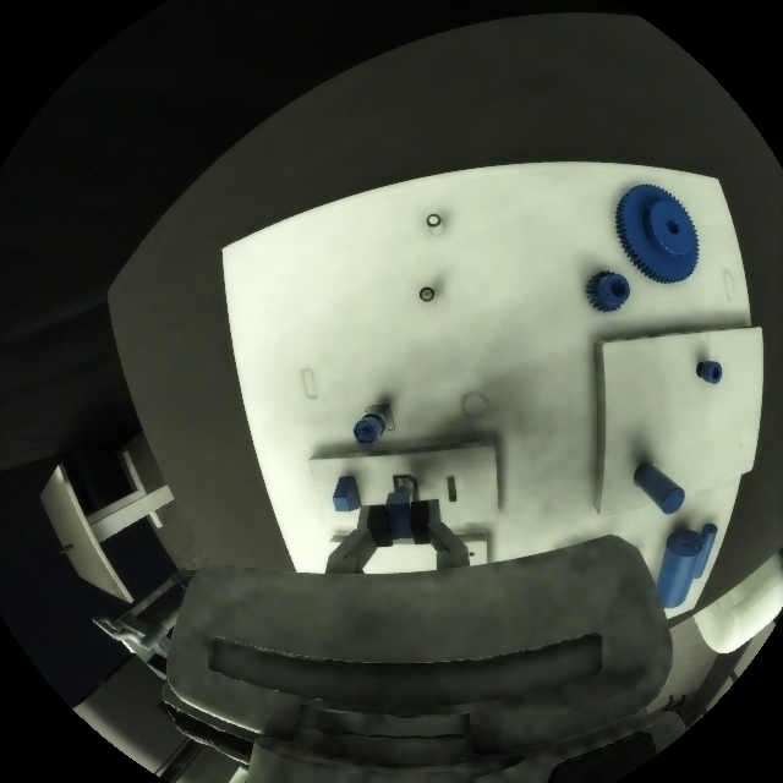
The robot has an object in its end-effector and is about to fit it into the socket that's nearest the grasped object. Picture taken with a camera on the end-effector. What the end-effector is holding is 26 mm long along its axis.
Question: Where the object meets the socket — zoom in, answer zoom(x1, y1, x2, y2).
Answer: zoom(350, 440, 480, 570)
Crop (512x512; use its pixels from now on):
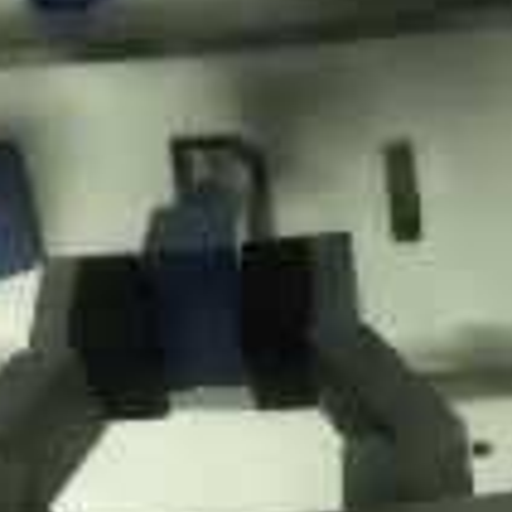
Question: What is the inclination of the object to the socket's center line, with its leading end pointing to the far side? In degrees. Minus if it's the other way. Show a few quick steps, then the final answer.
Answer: If it were straight, the object would be seen about 32° from end-on
It's seen about 28° from end-on
Its tail end leans 32 - 28 = 4° to the near side, so its leading end points to the far side
Final answer: 4
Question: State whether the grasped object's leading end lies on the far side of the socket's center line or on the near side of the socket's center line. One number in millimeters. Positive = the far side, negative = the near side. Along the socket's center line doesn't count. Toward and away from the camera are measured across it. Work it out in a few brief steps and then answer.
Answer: Leading end at (215, 234), socket at (225, 200)
Gap along the axis ≈ 10.6 mm
Pushed straight in, it lands at (229, 200)
Its miss has a component of 1.7 px to the near side
Scale that way ≈ 5.55 px/mm
Offset = 1.7 / 5.55 = 0.3 mm
Final answer: -0.3
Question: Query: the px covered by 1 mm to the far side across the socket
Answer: 5.5
